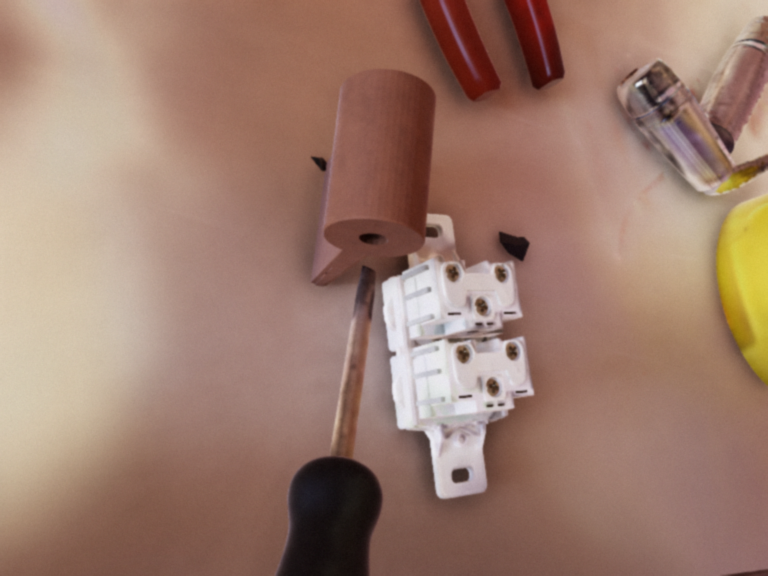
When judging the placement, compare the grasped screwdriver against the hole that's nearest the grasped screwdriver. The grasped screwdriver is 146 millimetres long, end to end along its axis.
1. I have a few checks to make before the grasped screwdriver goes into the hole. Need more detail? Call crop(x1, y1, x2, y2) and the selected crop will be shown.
crop(290, 210, 460, 380)
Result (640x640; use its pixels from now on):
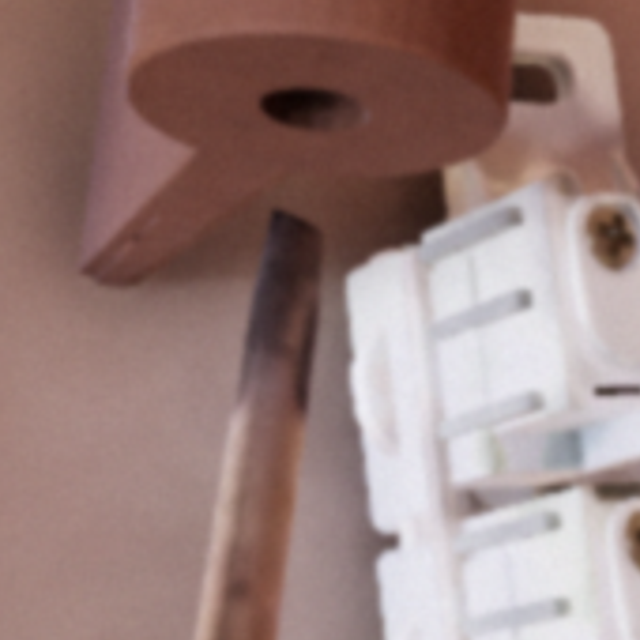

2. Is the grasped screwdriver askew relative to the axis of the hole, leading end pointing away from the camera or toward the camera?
away

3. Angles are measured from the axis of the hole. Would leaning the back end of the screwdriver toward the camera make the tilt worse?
Yes
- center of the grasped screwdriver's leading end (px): (298, 222)
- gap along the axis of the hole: 8 mm
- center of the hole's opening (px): (314, 109)
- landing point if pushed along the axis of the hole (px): (309, 111)

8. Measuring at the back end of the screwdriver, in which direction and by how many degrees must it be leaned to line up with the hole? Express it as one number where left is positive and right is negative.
-2°

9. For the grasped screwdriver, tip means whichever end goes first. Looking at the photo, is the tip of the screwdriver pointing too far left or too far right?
It's pointing too far right.
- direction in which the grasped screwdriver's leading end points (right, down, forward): [0.08, -0.66, 0.75]
